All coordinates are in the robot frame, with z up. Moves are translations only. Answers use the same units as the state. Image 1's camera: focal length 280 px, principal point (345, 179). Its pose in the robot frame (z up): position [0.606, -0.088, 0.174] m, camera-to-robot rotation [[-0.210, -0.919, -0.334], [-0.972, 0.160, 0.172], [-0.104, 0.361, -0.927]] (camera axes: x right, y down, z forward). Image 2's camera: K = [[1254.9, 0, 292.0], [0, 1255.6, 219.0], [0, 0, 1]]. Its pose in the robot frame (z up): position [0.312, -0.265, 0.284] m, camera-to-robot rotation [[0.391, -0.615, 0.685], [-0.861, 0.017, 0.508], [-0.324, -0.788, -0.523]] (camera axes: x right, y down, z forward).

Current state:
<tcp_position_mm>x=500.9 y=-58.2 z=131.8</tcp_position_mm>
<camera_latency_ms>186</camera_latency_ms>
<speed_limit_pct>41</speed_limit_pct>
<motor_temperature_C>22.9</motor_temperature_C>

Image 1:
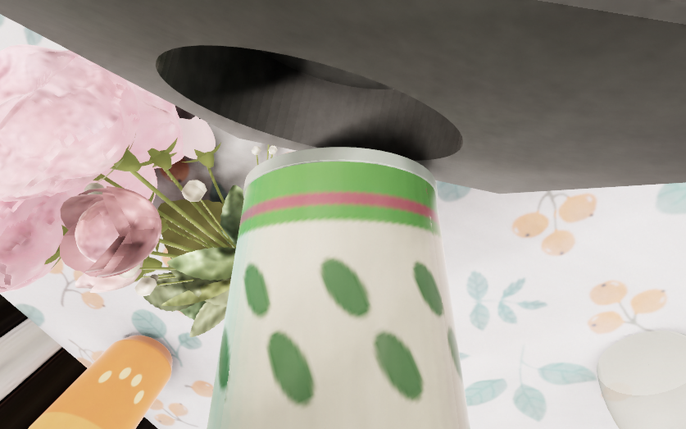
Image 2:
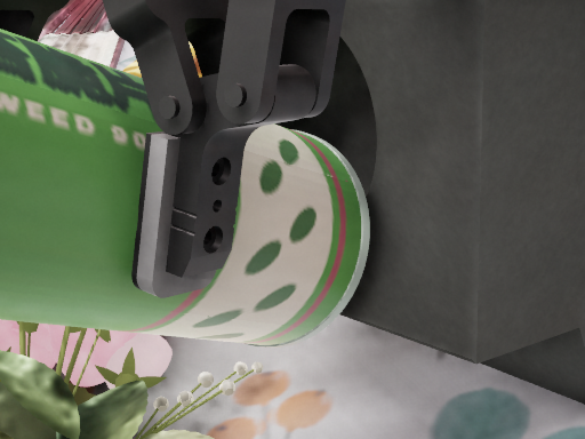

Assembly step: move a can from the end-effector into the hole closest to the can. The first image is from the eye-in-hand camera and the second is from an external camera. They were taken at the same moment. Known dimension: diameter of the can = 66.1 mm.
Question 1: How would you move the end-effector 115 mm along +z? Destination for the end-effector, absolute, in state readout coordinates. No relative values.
x=500.9 y=-58.2 z=246.8
